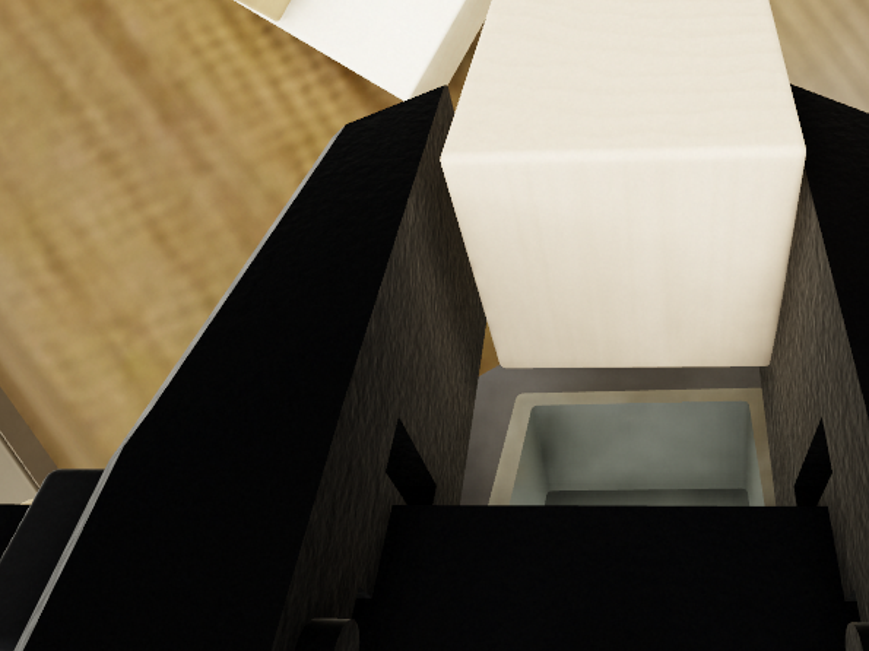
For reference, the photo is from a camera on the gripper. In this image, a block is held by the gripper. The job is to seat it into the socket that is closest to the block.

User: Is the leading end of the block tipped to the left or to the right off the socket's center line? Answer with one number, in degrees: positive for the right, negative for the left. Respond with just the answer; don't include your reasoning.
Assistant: -1

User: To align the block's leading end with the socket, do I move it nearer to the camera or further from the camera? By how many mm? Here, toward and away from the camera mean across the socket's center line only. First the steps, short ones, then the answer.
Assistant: Leading end at (636, 270), socket at (635, 488)
Gap along the axis ≈ 23.6 mm
Pushed straight in, it lands at (647, 421)
Its miss has a component of 65.0 px further from the camera
Scale that way ≈ 5.92 px/mm
Offset = 65.0 / 5.92 = 11.0 mm
=> Nearer, 11.0 mm

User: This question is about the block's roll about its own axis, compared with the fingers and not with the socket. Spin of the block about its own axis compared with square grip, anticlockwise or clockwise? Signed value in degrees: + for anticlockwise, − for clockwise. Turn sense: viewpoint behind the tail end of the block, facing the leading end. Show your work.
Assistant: Across its leading end, its midline runs from (516, 271) to (757, 268)
Square in the fingers, that would run from (516, 273) to (757, 266)
So it's rolled about 1° clockwise
=> -1

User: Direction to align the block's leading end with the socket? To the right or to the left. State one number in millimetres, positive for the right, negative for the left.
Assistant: -2.2

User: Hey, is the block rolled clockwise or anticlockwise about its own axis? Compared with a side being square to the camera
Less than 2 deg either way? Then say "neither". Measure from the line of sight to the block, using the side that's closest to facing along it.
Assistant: Clockwise

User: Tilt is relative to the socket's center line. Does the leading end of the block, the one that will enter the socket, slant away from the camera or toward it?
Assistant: away

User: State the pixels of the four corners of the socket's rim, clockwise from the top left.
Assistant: (532, 405), (748, 400), (779, 604), (486, 603)

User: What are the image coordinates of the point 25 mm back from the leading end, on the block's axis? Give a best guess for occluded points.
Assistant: (625, 85)

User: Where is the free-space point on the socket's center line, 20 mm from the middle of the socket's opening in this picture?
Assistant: (623, 354)
